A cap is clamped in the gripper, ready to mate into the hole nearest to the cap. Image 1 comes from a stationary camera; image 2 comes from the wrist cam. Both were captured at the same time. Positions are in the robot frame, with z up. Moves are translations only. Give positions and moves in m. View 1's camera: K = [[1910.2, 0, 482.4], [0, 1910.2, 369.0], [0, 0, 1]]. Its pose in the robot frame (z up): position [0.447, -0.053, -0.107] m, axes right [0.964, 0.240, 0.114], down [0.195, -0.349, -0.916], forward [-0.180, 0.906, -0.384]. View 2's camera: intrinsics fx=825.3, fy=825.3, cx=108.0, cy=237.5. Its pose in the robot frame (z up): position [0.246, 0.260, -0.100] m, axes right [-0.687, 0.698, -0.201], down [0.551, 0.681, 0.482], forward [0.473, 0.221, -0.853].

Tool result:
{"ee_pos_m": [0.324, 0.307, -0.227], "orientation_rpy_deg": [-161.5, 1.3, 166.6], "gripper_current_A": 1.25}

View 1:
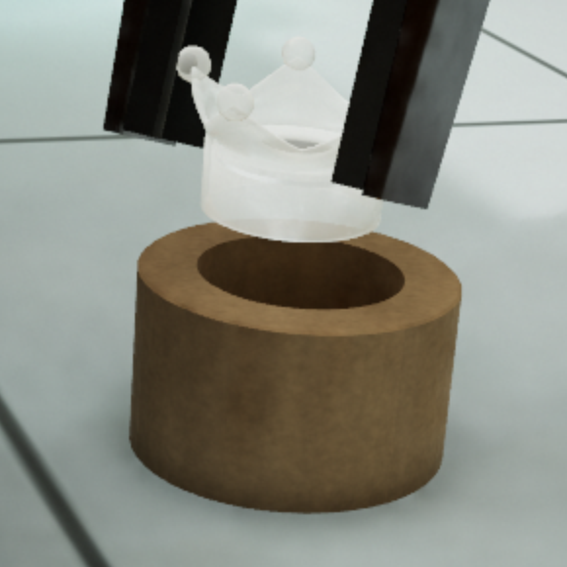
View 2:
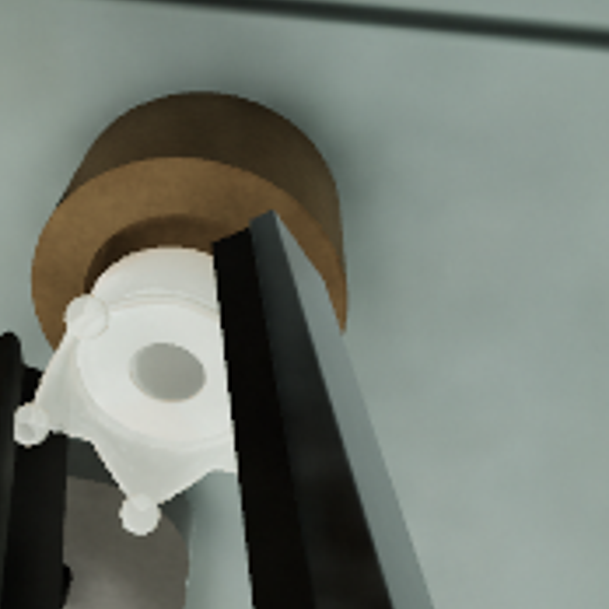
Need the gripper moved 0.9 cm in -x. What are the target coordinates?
[0.315, 0.307, -0.227]
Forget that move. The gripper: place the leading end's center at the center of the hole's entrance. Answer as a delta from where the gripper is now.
[0.003, 0.002, -0.014]
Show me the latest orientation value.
[-161.5, 1.3, 166.6]
